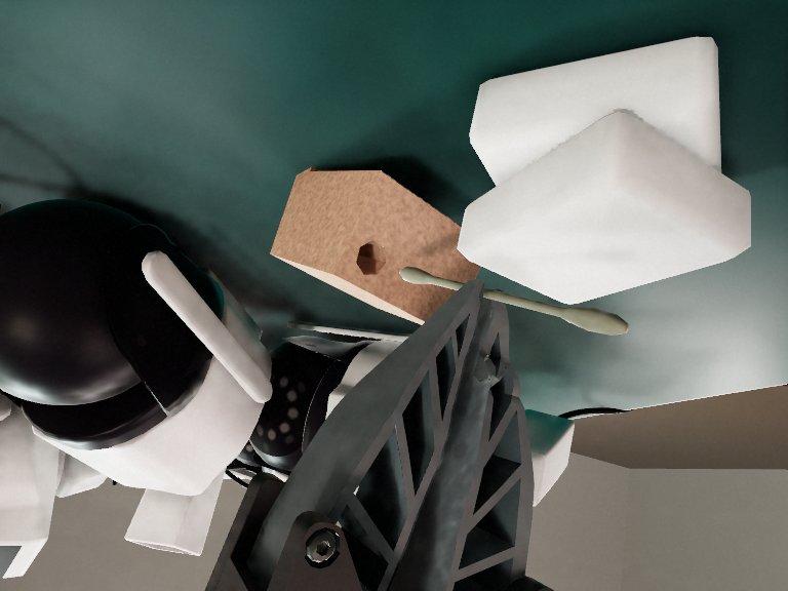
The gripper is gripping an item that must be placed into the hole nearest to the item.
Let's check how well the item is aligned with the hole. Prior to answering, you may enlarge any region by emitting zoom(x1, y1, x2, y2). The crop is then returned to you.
zoom(330, 180, 500, 350)
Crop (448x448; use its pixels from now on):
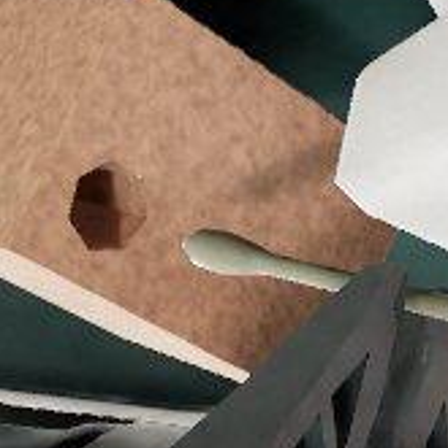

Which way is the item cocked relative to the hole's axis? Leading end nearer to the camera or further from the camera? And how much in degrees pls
nearer, 0.4°

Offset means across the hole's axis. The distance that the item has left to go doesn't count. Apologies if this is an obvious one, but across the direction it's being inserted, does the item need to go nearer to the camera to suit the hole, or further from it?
nearer
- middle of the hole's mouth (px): x=109, y=207
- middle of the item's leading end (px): x=190, y=243
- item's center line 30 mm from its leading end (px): x=376, y=291
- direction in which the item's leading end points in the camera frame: [-0.55, -0.18, 0.82]
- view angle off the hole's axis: 31.6°
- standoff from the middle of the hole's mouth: 8 mm
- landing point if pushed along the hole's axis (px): x=148, y=233
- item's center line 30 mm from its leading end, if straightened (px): x=374, y=291
